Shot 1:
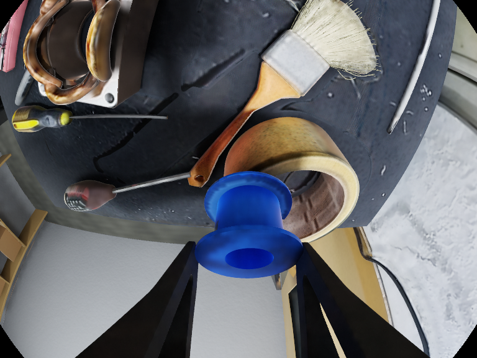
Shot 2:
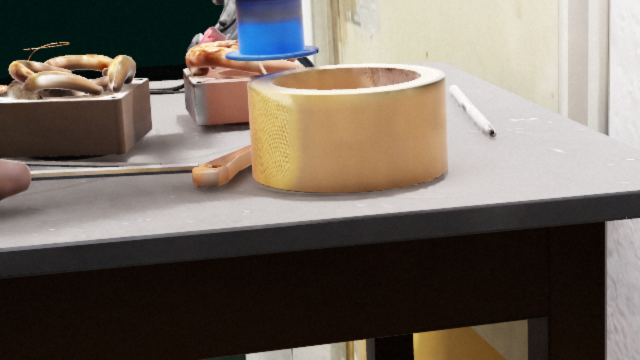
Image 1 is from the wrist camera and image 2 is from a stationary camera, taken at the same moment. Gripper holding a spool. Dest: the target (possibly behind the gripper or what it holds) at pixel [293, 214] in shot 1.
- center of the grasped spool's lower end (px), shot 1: [248, 205]
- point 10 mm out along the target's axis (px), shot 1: [296, 225]
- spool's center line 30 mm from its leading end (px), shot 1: [249, 252]
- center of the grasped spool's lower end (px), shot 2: [272, 54]
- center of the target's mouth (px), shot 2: [346, 77]
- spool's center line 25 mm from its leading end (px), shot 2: [269, 7]
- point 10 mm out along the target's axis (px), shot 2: [346, 58]
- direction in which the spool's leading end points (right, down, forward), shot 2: [0.06, 0.98, 0.21]
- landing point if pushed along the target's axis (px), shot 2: [273, 77]
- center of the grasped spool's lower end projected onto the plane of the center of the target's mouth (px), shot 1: [247, 191]
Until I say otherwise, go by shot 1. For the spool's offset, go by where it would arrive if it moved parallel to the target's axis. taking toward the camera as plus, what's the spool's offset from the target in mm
+30.9 mm
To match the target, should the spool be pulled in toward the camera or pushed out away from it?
Pushed out
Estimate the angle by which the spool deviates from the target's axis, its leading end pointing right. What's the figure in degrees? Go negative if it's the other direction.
1
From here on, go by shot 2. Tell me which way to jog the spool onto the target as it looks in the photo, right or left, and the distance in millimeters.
Right, 38.6 millimeters
